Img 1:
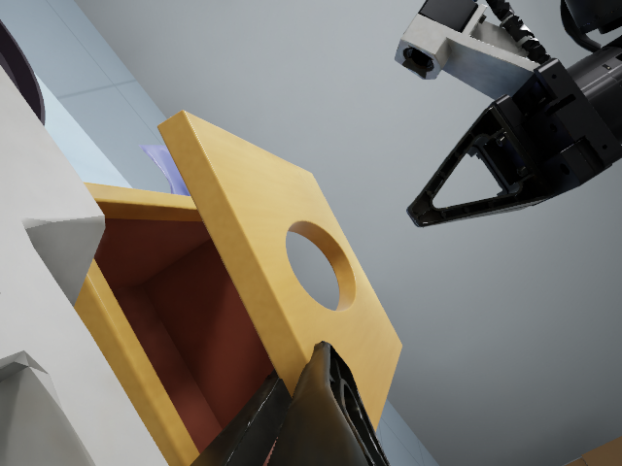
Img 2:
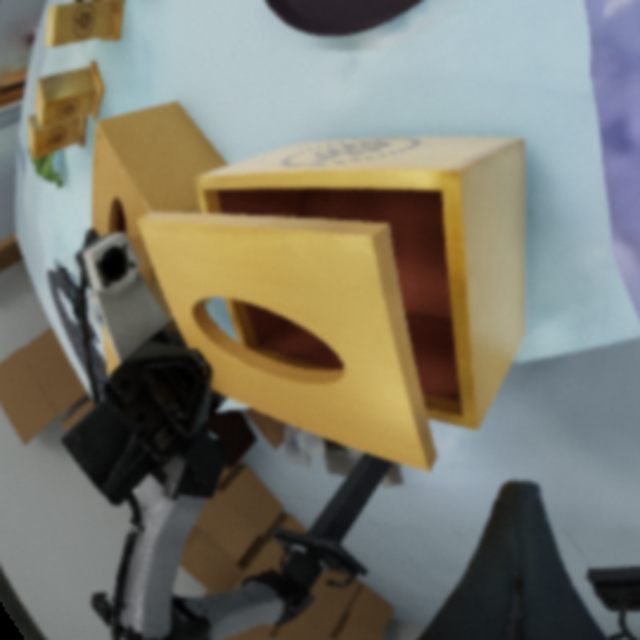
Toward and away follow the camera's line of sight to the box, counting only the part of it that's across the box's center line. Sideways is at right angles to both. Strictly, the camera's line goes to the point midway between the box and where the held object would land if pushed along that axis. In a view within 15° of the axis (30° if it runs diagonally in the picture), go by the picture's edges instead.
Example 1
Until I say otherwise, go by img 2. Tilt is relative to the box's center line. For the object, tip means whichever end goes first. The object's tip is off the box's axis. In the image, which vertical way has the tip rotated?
Up
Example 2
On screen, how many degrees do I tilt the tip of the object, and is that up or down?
4°, down
